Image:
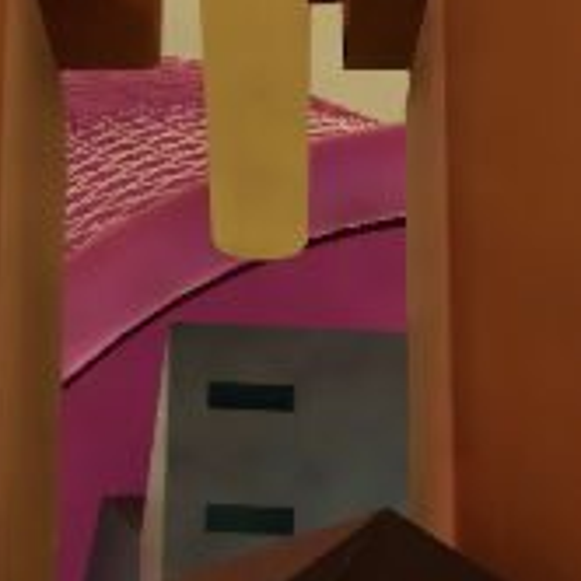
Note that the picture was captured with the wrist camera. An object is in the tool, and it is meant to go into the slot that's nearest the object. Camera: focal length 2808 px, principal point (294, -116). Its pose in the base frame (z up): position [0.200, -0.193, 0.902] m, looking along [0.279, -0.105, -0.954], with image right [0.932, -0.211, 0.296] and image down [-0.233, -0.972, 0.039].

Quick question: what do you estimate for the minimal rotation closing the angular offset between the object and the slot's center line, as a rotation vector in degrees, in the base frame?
[-1, 5, -4]

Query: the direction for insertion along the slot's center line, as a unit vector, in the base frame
[0.01, -0.61, -0.79]

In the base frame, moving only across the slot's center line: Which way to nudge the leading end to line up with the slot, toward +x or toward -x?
+x

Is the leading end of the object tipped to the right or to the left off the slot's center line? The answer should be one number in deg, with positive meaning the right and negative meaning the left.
5

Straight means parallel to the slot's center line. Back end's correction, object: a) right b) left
a

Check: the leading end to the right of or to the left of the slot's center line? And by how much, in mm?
Left, 2.8 mm

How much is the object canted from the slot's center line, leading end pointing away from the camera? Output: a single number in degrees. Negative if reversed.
4

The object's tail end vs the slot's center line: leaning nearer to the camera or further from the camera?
Nearer
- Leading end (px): (260, 250)
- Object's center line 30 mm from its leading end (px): (256, 16)
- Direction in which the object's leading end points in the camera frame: [0.00, 0.52, 0.86]
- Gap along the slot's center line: 42.4 mm
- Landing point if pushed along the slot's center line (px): (212, 513)
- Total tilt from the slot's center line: 6°
